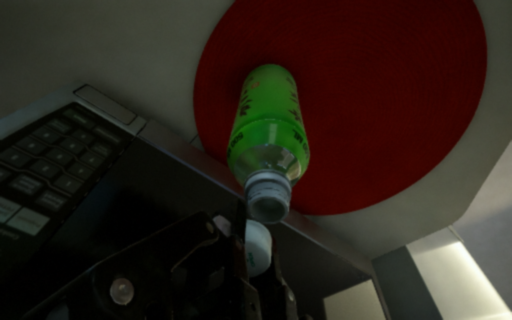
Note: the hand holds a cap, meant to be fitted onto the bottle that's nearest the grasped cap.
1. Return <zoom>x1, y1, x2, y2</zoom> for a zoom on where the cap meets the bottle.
<zoom>180, 170, 300, 290</zoom>
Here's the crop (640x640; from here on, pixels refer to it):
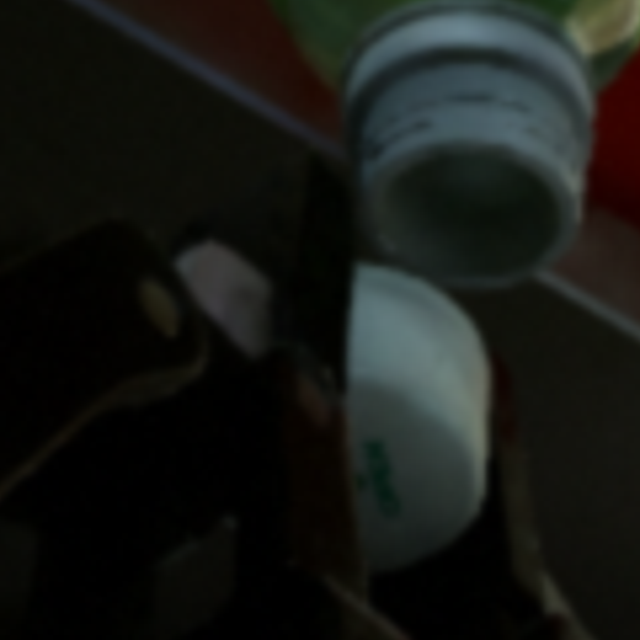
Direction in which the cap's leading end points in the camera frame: [0.07, -0.44, 0.89]
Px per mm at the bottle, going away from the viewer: 6.0
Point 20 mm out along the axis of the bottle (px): (466, 368)
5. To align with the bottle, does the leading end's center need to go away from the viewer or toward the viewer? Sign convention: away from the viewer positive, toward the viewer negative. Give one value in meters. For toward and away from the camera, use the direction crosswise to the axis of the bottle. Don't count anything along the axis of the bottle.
-0.0137
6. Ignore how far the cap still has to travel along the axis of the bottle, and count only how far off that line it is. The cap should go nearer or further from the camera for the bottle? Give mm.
Nearer, 13.7 mm.
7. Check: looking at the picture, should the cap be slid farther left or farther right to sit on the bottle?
Farther right
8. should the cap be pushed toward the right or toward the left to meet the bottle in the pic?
toward the right
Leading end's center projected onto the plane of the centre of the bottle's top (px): (363, 292)
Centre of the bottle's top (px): (467, 219)
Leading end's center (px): (357, 360)
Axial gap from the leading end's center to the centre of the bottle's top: 0.0098 m
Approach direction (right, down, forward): [0.05, -0.59, 0.80]
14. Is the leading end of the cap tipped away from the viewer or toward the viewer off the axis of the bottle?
Away
